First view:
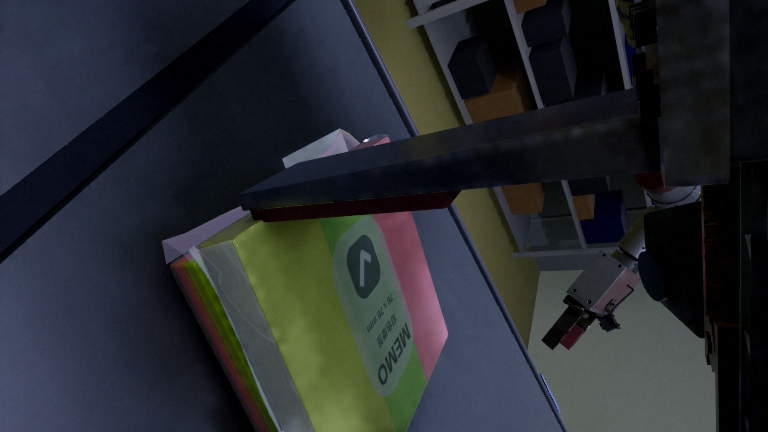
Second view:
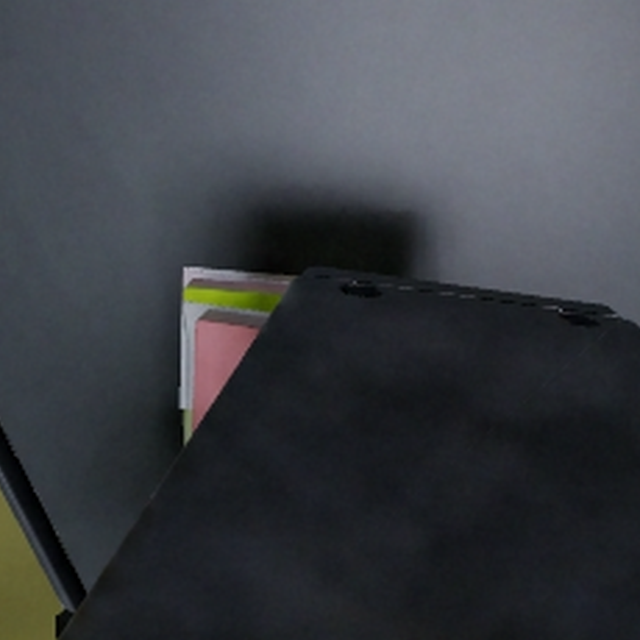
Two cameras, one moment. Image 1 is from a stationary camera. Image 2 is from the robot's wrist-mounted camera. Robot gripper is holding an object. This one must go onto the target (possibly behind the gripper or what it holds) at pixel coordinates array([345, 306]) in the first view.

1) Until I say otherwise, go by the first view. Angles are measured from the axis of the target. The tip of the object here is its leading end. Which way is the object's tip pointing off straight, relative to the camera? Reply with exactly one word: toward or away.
toward

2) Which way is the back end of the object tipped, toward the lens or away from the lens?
Away from the lens

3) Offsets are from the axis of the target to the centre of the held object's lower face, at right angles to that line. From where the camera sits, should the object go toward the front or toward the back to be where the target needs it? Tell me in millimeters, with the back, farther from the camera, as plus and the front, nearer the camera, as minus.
+7 mm

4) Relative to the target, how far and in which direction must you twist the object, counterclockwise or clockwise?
Twist it 2° counterclockwise.

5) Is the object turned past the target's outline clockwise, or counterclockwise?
clockwise

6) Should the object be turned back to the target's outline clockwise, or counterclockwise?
counterclockwise

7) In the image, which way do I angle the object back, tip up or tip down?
Tip up

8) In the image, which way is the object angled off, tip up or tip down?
Tip down
